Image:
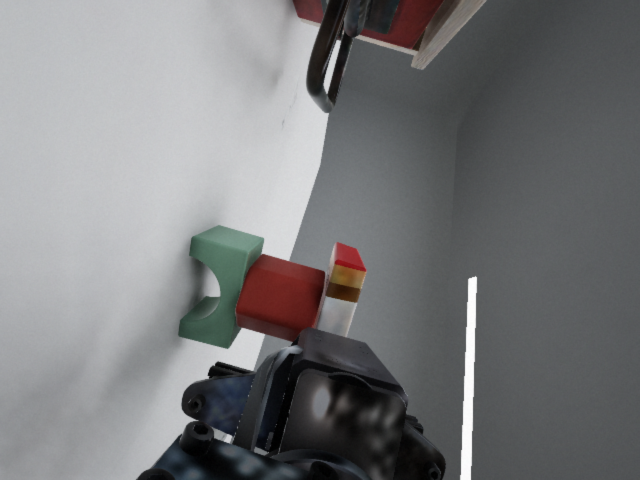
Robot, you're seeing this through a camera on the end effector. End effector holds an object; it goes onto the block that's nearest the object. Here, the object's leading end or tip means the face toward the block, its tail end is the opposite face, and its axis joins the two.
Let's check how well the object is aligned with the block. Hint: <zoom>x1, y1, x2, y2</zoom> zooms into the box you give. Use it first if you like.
<zoom>180, 180, 410, 410</zoom>
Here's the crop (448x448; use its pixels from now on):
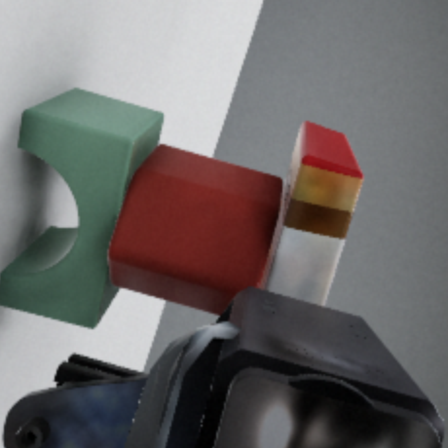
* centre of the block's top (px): [266, 247]
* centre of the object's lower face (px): [268, 248]
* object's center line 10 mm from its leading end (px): [300, 257]
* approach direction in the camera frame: [-0.96, -0.27, 0.00]
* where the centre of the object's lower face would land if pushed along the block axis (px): [265, 247]
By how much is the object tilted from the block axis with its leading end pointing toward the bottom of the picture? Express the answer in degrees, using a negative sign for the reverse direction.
0
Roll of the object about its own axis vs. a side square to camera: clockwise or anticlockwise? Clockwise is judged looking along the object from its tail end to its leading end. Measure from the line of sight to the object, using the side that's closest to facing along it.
anticlockwise
